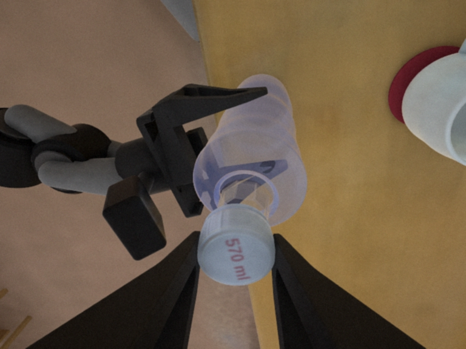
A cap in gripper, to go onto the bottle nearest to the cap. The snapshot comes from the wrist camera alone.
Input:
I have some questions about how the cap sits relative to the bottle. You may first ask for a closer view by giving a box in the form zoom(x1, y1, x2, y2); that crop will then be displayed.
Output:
zoom(190, 160, 310, 280)
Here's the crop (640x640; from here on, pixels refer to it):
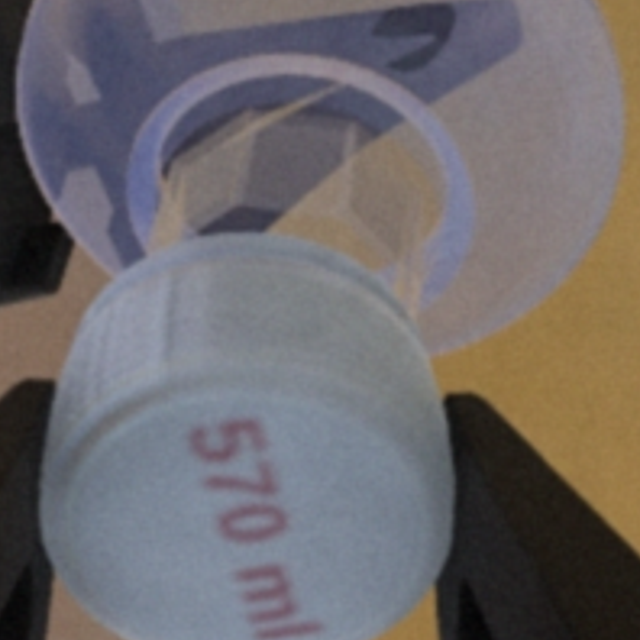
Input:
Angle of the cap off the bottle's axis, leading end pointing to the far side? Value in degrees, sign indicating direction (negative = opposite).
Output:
3.5
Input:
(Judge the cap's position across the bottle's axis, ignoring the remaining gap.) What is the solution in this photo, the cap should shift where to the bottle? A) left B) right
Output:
B
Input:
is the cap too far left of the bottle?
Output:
yes
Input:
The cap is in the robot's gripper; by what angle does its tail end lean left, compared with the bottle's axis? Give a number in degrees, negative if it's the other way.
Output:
-6.2
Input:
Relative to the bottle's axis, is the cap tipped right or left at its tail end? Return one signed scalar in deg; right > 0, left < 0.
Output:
6.2
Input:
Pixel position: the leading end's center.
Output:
(248, 378)
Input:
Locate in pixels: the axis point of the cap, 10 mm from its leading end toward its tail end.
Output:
(247, 457)
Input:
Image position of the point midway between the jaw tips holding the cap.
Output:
(248, 444)
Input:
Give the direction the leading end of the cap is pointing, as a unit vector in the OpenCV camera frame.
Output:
[0.02, -0.46, 0.89]
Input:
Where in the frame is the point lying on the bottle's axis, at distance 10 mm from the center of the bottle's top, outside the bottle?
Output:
(267, 383)
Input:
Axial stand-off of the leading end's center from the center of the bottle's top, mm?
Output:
9.5 mm
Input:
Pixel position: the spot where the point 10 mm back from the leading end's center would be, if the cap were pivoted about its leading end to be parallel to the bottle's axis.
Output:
(233, 461)
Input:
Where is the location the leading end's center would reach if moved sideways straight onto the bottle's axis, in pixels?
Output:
(267, 379)
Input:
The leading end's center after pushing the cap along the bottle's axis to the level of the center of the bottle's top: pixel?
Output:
(260, 309)
